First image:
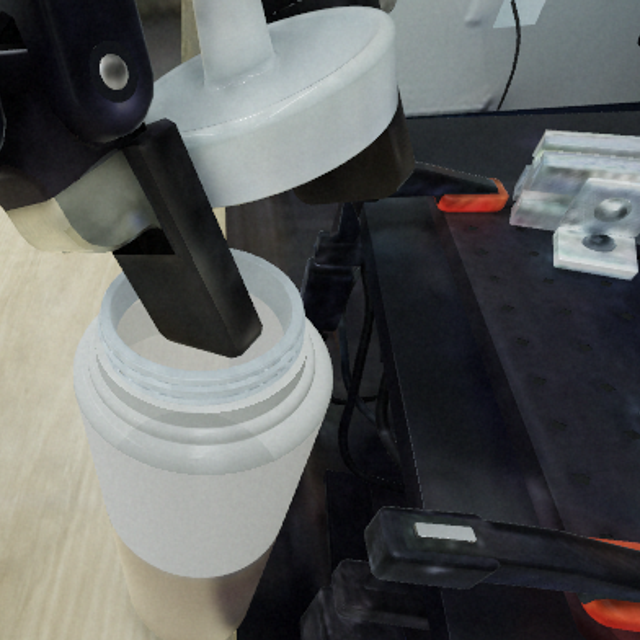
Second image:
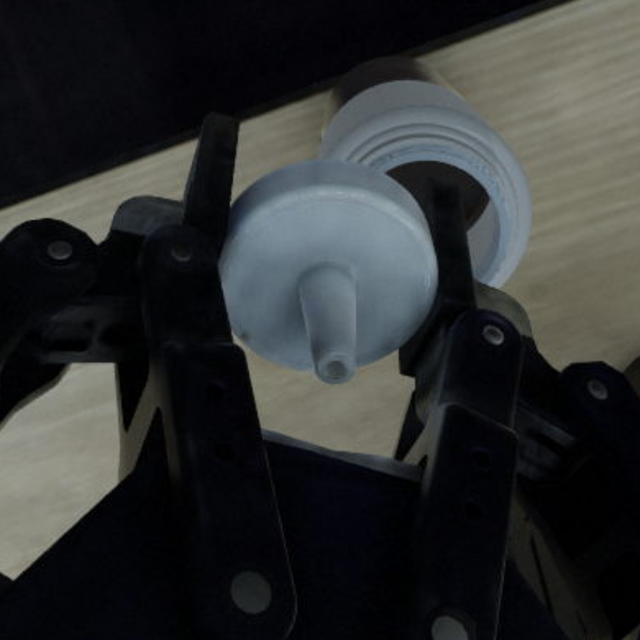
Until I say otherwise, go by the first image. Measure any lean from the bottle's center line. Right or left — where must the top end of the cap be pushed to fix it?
It must be pushed to the right.

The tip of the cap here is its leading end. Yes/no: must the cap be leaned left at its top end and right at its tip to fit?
no

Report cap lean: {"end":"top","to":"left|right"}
{"end":"top","to":"left"}

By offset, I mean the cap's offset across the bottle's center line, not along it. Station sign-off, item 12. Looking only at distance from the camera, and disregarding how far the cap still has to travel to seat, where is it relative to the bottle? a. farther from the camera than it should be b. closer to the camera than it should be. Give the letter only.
a

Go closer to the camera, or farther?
Closer.

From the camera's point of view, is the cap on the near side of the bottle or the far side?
The far side.

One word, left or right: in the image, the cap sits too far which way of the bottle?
right
